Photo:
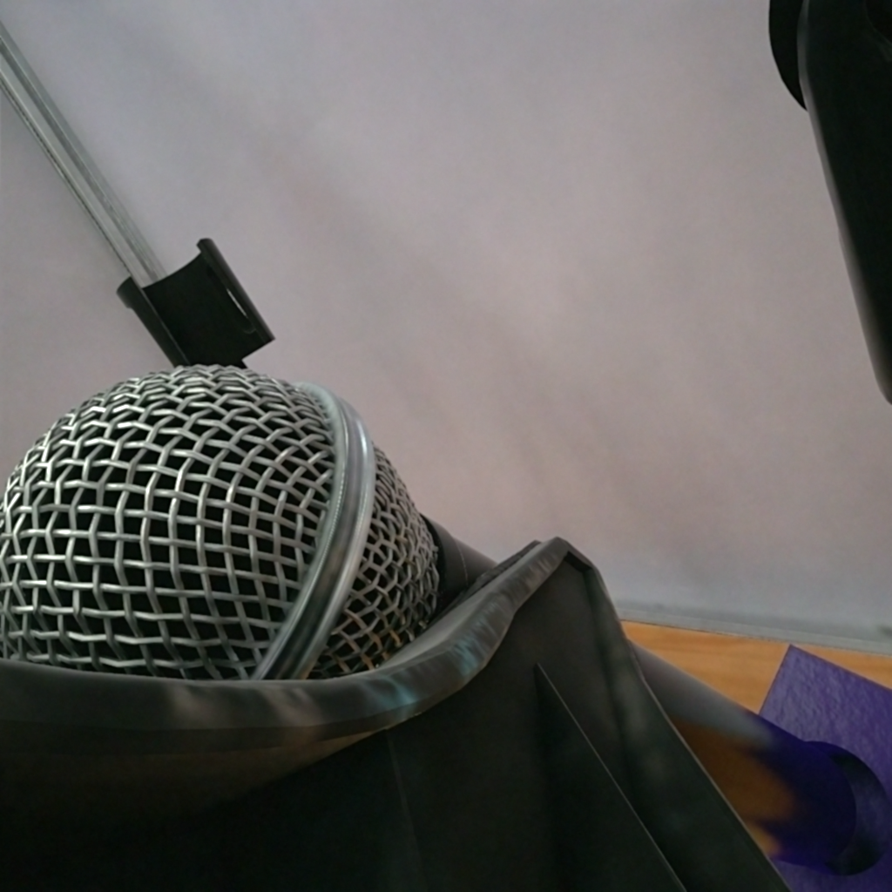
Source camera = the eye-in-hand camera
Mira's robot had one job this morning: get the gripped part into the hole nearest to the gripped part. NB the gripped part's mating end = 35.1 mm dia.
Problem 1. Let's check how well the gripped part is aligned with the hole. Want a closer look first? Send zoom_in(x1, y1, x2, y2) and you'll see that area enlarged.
zoom_in(612, 612, 892, 892)
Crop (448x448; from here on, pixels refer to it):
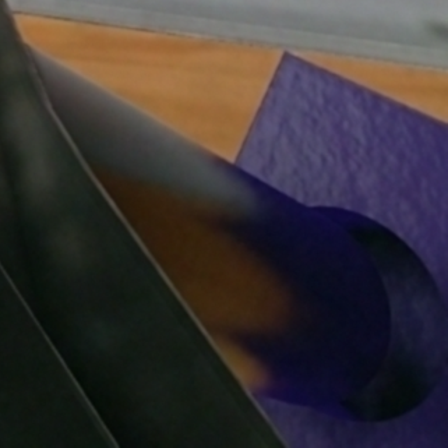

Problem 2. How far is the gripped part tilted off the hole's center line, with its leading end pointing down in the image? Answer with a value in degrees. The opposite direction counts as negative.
+2

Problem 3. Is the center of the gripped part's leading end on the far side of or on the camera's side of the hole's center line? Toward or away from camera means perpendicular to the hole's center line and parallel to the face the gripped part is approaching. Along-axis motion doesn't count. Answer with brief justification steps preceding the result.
Leading end at (291, 301), hole at (336, 308)
Gap along the axis ≈ 16.4 mm
Pushed straight in, it lands at (317, 310)
Its miss has a component of 18.8 px away from the camera
Scale that way ≈ 5.67 px/mm
Offset = 18.8 / 5.67 = 3.3 mm
Final answer: far side

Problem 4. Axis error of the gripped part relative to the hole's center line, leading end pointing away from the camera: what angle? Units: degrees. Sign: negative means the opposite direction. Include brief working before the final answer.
If it were straight, the gripped part would be seen about 17° from end-on
It's seen about 19° from end-on
Its tail end leans 19 - 17 = 2° away from the camera, so its leading end points towards the camera
Final answer: -2

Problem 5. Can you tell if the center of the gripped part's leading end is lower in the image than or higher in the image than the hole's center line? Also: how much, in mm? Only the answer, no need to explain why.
lower, 1.5 mm

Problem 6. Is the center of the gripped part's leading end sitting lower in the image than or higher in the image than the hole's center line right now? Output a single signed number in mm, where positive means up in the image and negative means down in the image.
-1.5

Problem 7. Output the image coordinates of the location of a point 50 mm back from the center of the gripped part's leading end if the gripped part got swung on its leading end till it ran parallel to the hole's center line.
(193, 268)

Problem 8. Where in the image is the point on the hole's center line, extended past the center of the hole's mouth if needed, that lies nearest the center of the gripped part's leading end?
(311, 299)
